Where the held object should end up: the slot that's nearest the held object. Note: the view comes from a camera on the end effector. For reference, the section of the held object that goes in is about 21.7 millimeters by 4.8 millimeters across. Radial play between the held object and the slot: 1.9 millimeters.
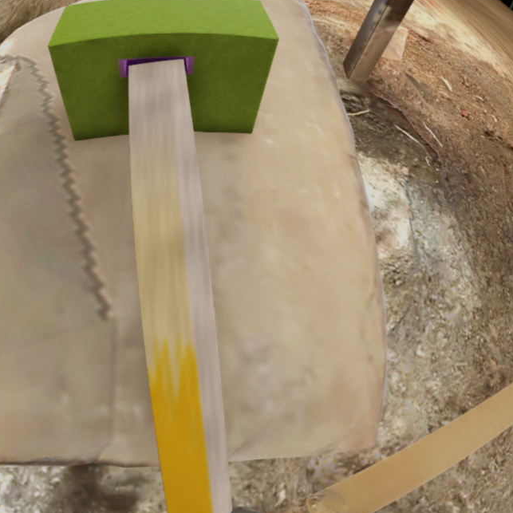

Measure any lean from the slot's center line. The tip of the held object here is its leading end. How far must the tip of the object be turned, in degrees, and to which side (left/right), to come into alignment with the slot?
2 degrees, right
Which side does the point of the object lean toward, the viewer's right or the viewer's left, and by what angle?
The viewer's left, 2°
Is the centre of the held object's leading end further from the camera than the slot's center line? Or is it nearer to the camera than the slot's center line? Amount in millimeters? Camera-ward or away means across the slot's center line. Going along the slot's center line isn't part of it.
4.1 mm nearer
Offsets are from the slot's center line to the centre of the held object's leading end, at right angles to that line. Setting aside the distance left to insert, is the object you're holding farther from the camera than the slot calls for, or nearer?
Nearer
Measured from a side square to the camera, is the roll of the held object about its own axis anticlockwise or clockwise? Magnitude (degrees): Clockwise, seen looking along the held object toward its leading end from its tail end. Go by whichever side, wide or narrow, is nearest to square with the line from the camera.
3 degrees anticlockwise
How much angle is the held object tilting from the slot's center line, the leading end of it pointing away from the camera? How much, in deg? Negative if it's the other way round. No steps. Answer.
-13
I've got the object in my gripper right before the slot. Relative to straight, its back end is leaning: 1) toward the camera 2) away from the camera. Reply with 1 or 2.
2
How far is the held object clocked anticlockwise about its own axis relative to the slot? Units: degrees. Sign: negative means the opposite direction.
5
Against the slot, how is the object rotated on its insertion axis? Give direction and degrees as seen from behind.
Anticlockwise 5°
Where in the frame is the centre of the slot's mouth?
(156, 66)
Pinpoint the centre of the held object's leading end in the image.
(156, 65)
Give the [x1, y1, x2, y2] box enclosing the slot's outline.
[123, 57, 188, 76]
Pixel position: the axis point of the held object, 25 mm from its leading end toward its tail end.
(159, 110)
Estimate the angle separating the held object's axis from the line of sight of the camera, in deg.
46
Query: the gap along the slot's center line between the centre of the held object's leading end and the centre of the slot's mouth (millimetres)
5.5
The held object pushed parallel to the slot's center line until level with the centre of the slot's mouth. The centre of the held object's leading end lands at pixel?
(156, 58)
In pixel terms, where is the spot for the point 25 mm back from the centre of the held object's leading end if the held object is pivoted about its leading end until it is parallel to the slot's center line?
(156, 99)
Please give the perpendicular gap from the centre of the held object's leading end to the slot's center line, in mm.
4.1
